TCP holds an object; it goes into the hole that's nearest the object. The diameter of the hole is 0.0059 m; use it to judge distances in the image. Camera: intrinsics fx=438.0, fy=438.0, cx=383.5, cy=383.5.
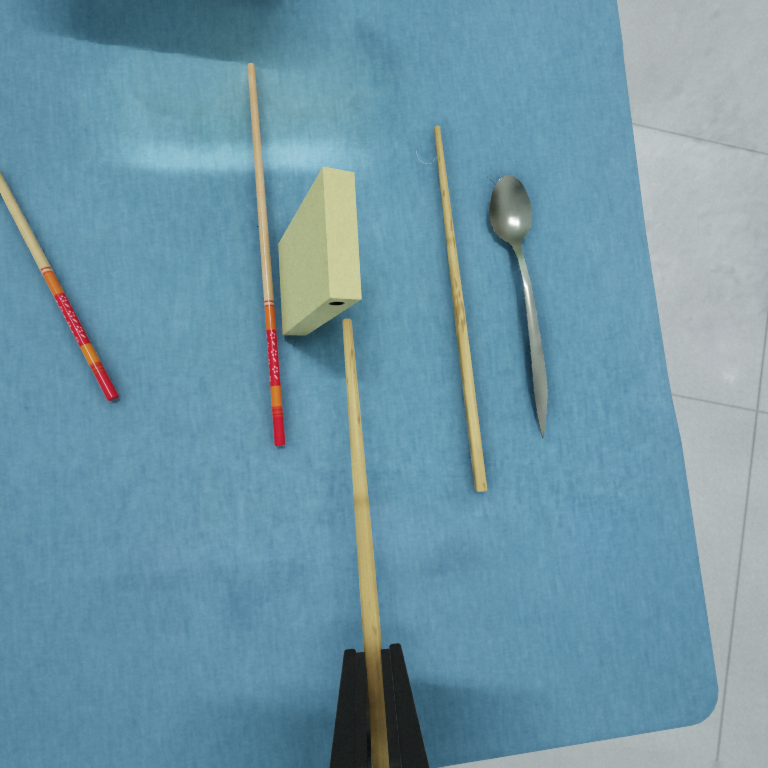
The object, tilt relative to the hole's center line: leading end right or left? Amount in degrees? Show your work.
Leading end at (346, 319)
50 mm back along its center line: (356, 436)
If it were straight, that would be at (353, 436)
The difference has a component of 2.3 px right
At about 2.43 px/mm, that's 2.3 / 2.43 = 0.9 mm
Its tail end leans asin(0.9 / 50) = 1° that way, so its leading end points left
Final answer: Left, 1 degree
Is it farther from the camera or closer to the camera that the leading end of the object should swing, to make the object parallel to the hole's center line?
Closer
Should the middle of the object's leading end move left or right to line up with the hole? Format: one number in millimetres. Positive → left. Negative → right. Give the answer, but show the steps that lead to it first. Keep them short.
Leading end at (346, 319), hole at (336, 303)
Gap along the axis ≈ 7.1 mm
Pushed straight in, it lands at (346, 303)
Its miss has a component of 9.3 px right
Scale that way ≈ 2.34 px/mm
Offset = 9.3 / 2.34 = 4.0 mm
Final answer: 4.0
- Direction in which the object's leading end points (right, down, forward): [-0.09, -0.97, 0.23]
